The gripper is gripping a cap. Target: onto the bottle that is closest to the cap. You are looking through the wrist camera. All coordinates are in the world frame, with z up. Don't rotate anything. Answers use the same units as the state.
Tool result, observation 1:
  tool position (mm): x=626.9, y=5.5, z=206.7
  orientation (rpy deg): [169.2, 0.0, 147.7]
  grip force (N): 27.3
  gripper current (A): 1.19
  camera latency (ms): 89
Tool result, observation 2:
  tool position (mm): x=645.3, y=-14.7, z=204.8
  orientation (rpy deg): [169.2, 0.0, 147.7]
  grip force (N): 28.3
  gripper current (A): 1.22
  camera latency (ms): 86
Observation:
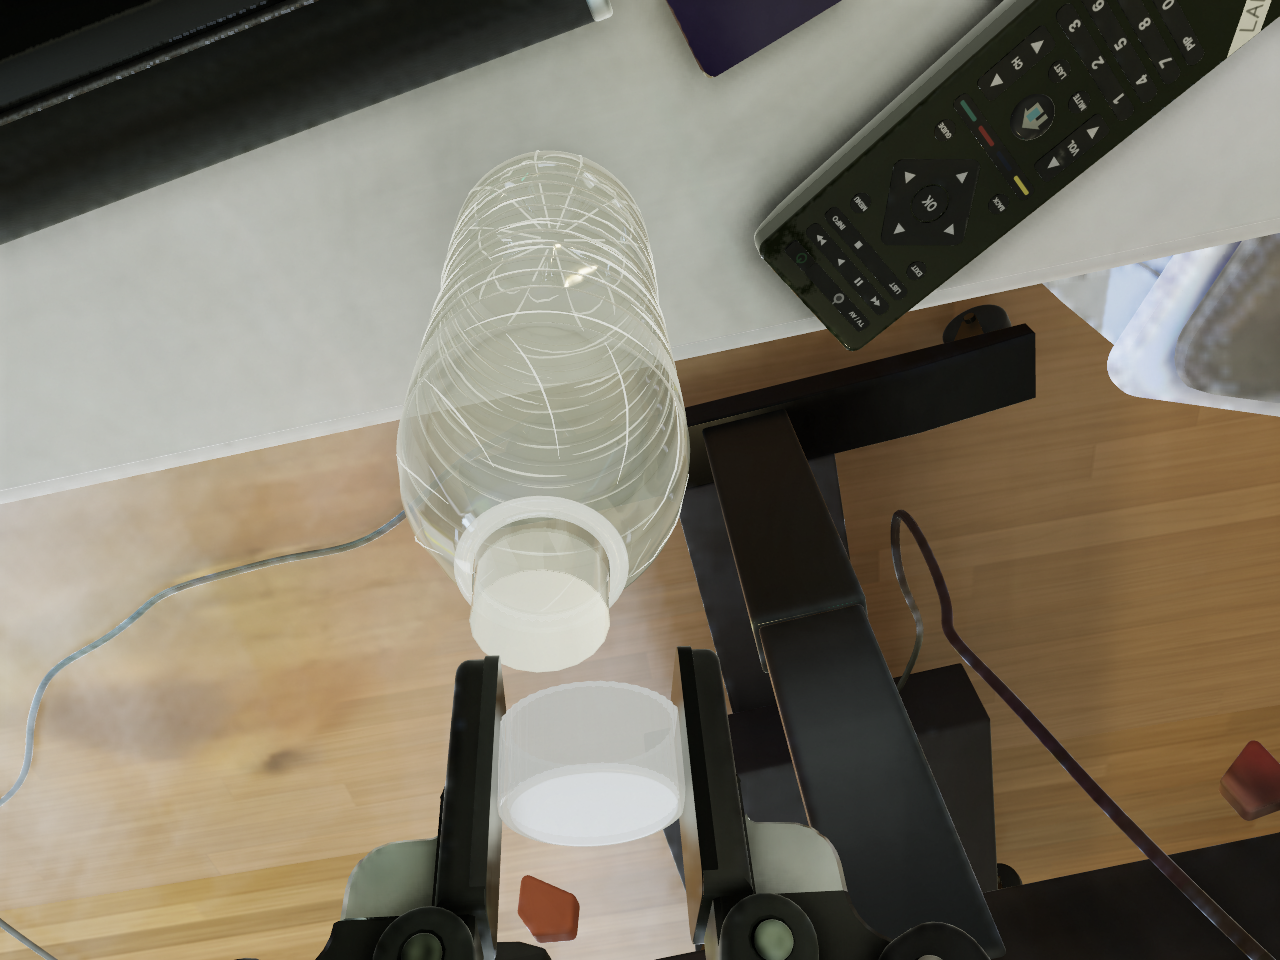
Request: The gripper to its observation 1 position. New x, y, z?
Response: x=626.9, y=5.5, z=206.7
